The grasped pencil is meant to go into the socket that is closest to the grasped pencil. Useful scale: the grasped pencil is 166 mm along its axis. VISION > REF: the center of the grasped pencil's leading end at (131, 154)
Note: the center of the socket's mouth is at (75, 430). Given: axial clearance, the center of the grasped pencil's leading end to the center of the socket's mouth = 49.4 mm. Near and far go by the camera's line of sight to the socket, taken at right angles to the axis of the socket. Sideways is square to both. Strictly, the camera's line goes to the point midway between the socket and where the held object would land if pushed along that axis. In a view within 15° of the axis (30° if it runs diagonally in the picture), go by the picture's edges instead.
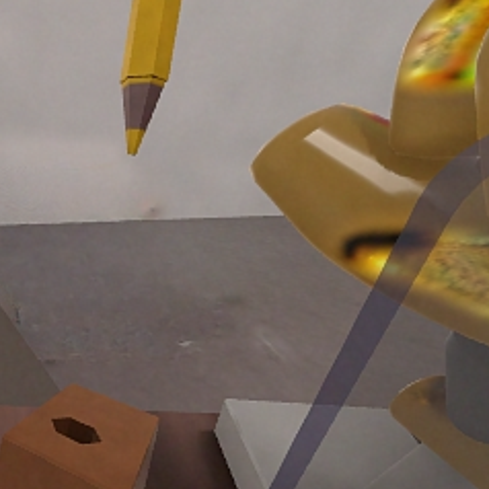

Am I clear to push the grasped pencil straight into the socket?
Not yet. Tilt the grasped pencil's tail end 3° right and 6° farther from the camera, pivoting on its leading end. Shift the grasped pencil 3.3 mm farther from the camera. Then push it straight in.
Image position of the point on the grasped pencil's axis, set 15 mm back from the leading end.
(146, 63)
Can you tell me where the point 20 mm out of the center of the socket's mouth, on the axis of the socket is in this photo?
(99, 321)
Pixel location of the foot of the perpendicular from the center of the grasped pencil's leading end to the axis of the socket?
(134, 159)
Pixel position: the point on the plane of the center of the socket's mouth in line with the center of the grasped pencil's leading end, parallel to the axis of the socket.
(70, 436)
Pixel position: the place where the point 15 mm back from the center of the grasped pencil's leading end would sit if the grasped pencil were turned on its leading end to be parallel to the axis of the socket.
(150, 66)
